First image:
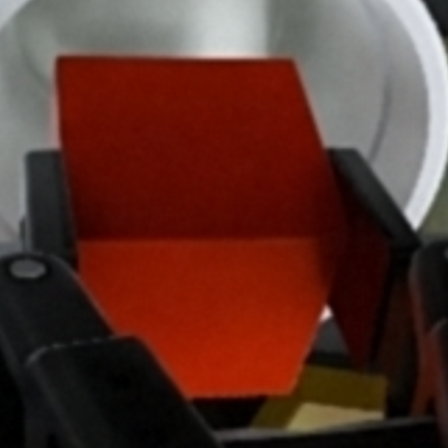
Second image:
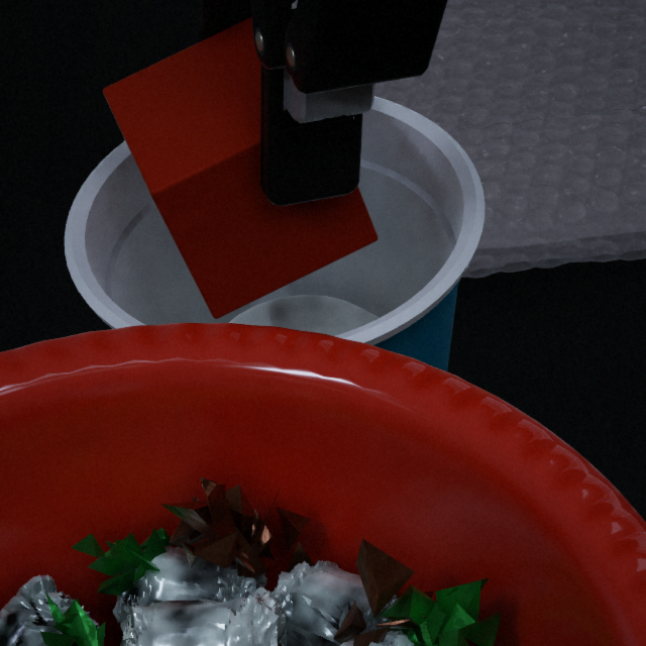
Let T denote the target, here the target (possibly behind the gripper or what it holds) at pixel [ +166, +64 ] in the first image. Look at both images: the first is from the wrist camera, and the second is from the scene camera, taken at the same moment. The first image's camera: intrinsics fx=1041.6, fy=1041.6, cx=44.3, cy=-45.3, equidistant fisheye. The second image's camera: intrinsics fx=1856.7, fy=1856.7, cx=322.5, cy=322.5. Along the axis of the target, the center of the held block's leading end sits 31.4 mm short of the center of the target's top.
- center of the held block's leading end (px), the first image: (162, 144)
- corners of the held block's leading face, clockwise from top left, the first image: (55, 52), (295, 56), (252, 220), (42, 220)
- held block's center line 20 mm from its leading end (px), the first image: (175, 221)
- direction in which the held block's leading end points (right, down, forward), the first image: [-0.03, -0.55, 0.84]
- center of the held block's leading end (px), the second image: (269, 227)
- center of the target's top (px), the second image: (294, 331)
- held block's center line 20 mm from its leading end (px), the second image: (243, 170)
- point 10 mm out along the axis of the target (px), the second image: (290, 302)
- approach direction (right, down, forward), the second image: [0.09, 0.72, 0.69]
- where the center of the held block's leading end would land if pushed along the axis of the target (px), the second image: (282, 319)
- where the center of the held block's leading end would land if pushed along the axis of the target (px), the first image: (141, 69)
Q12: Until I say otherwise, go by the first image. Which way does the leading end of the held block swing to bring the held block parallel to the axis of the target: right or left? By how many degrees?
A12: 4.7° left
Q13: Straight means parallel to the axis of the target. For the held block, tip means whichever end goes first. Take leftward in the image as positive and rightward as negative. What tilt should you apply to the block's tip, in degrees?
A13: 4.7°
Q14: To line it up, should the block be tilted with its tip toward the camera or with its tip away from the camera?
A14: Tilt it 11.3° with its tip away from the camera.
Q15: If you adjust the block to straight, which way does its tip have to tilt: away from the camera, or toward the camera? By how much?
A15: Away from the camera, 11.3 degrees
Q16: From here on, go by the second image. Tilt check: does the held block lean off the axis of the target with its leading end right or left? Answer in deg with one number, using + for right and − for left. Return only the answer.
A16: 12.0
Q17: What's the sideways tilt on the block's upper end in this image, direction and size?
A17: Left, 12.0°
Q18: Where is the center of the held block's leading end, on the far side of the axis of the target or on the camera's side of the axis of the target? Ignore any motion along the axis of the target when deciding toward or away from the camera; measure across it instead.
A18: far side
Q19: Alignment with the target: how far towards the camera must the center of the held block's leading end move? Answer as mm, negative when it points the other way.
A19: 5.0
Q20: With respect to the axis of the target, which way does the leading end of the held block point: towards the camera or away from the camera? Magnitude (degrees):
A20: 2.4° away
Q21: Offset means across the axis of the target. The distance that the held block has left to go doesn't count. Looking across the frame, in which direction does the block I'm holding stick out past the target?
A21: To the left.
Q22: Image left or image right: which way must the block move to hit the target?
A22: Image right
